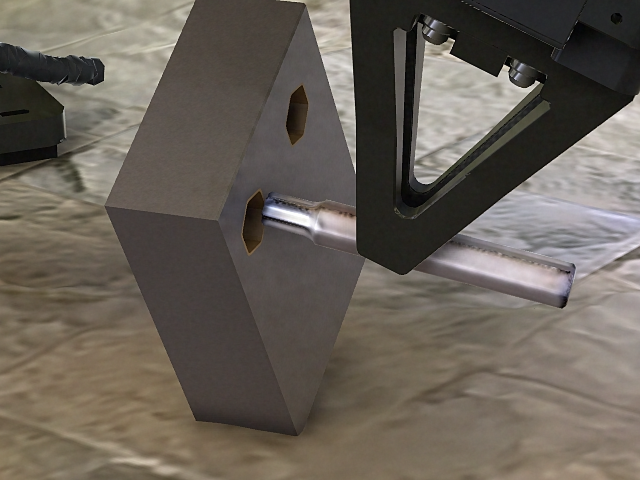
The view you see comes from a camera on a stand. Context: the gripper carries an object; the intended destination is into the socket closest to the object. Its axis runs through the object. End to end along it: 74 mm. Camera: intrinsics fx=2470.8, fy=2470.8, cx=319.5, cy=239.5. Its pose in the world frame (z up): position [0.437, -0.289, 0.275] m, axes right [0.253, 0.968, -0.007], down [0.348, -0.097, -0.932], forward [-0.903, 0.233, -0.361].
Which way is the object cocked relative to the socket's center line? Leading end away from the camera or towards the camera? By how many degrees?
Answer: towards, 12°
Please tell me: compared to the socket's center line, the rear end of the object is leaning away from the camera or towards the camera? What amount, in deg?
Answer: away, 12°
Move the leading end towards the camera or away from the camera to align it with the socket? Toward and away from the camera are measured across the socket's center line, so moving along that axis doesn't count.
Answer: towards
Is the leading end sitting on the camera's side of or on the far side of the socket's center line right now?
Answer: far side
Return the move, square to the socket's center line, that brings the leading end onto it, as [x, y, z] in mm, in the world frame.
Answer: [3.5, -2.5, -2.3]
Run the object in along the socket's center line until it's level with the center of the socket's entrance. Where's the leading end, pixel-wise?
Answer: (261, 207)
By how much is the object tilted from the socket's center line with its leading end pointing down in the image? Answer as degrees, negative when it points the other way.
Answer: -7
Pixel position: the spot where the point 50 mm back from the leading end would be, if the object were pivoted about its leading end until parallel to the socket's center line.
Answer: (467, 233)
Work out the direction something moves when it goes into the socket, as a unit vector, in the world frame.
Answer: [-0.58, -0.81, 0.00]
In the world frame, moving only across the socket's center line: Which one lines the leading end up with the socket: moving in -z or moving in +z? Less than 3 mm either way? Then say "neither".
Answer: neither
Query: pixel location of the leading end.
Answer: (265, 207)
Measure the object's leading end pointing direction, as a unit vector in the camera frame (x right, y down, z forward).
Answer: [-0.96, -0.25, 0.14]
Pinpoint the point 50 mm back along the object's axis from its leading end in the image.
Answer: (470, 260)
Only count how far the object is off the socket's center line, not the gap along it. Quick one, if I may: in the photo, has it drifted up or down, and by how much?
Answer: Up, 3.7 mm
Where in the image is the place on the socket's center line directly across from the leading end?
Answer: (258, 222)
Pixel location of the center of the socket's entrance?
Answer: (254, 222)
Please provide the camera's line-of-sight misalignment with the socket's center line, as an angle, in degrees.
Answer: 69°
